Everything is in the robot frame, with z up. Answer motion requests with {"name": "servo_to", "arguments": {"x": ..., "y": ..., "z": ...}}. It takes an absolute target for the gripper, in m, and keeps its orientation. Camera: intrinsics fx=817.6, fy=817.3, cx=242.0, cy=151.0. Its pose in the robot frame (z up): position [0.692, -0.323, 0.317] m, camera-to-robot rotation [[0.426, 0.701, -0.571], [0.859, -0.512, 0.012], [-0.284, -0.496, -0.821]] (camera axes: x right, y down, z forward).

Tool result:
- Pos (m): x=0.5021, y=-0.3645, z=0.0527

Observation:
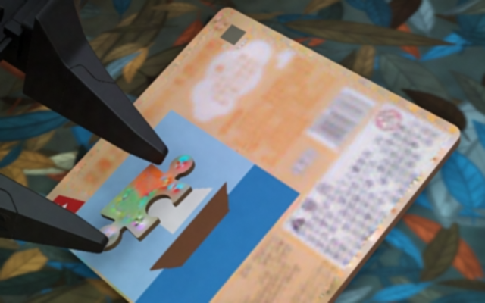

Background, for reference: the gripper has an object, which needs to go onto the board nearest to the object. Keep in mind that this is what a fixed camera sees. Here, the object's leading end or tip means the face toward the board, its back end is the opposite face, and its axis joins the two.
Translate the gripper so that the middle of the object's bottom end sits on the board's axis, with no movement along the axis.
{"name": "servo_to", "arguments": {"x": 0.4857, "y": -0.3289, "z": 0.0527}}
